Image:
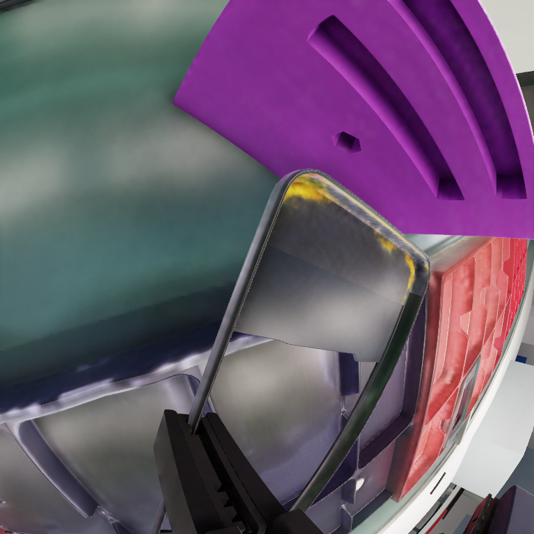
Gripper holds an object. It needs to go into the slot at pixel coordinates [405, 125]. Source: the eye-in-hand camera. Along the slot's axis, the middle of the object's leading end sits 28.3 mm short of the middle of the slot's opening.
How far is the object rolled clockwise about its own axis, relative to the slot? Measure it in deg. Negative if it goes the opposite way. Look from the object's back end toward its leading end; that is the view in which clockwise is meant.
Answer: 0
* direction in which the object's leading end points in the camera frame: [0.36, -0.93, -0.01]
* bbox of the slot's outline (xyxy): [311, 16, 462, 200]

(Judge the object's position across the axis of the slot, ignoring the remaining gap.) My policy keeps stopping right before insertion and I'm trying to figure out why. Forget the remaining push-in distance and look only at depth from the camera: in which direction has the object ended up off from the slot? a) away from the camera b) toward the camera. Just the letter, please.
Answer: a
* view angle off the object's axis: 73°
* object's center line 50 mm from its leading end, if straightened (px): x=321, y=371

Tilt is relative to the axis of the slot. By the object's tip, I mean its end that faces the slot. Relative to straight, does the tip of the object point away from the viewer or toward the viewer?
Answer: toward

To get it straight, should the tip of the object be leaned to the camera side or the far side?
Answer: Lean it 10° to the far side.
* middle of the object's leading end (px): x=381, y=220
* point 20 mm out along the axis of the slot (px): x=394, y=171
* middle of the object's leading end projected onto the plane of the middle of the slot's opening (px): x=399, y=156
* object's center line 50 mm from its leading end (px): x=325, y=367
